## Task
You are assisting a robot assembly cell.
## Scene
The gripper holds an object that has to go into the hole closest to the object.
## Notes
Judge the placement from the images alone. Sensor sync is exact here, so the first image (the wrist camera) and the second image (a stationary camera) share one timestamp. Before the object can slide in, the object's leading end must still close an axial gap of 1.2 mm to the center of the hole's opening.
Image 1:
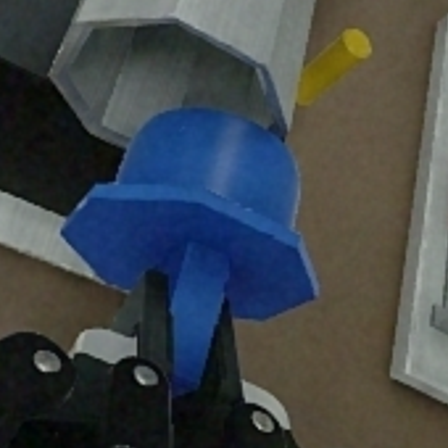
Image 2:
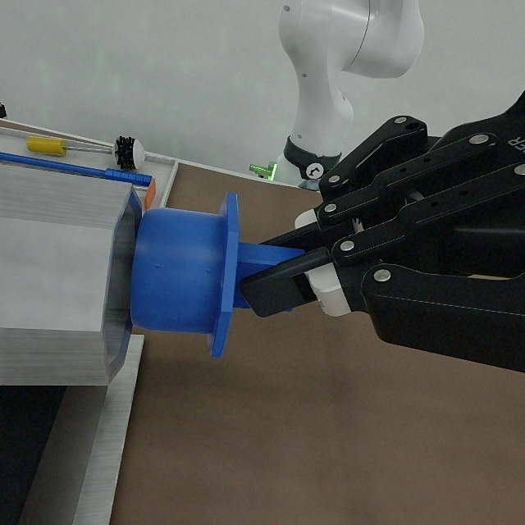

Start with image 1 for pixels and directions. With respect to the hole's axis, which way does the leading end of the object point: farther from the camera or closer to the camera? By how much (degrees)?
1° farther

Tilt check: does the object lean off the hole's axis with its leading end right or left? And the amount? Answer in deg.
1° right

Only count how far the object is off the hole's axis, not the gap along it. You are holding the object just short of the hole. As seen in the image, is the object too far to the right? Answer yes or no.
Yes

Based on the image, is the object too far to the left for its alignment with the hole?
No

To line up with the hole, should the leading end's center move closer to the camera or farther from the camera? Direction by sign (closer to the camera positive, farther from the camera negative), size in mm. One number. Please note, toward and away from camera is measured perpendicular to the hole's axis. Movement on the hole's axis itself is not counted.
17.6

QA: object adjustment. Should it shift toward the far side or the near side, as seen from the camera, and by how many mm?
Near side, 17.6 mm

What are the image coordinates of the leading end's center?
(216, 161)

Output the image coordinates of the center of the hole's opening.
(168, 104)

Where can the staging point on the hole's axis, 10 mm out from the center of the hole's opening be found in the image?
(158, 135)

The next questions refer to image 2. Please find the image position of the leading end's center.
(142, 267)

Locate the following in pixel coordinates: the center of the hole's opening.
(127, 282)

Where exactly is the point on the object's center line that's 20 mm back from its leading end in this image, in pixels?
(193, 272)

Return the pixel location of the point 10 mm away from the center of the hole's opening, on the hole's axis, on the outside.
(160, 284)

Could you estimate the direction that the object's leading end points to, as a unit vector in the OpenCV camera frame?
[-0.97, -0.10, -0.21]

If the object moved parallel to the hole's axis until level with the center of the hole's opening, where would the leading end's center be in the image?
(138, 267)

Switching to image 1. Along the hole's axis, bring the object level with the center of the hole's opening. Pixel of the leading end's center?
(217, 157)

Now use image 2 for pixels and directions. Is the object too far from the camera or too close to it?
Too far from the camera, by 23.3 mm.

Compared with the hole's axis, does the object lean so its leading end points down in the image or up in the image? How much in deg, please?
0°

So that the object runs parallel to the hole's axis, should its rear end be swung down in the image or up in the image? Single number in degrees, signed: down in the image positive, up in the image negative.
0
